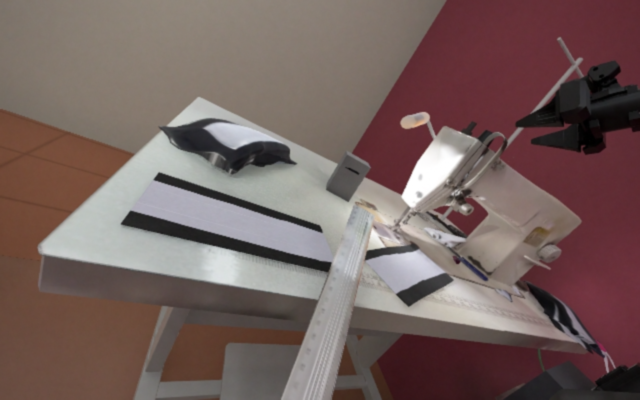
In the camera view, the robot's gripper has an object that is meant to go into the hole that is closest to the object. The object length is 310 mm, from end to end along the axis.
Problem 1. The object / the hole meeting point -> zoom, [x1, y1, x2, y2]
[330, 110, 490, 270]
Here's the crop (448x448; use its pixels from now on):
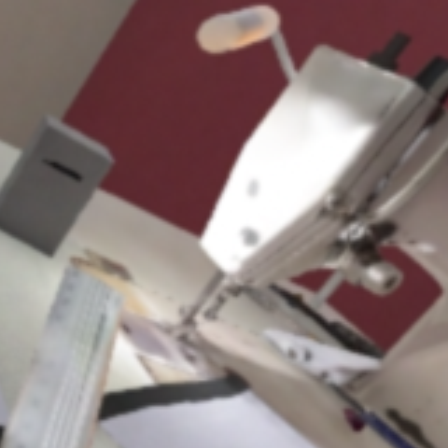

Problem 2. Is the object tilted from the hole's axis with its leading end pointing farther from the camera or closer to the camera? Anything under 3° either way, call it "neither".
Closer

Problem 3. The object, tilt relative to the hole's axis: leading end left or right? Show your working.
Leading end at (97,280)
50 mm back along its center line: (73,357)
If it were straight, that would be at (113,335)
The difference has a component of 44.3 px left
At about 2.7 px/mm, that's 44.3 / 2.7 = 16.4 mm
Its rear end leans asin(16.4 / 50) = 19° that way, so its leading end points right
So: Right

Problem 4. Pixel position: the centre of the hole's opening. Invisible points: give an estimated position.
(63,169)

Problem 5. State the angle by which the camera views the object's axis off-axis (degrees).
38

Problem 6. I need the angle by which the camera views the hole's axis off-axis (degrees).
15

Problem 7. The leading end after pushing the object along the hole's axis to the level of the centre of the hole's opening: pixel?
(63,164)

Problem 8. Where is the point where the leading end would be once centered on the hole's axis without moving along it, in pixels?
(96,287)
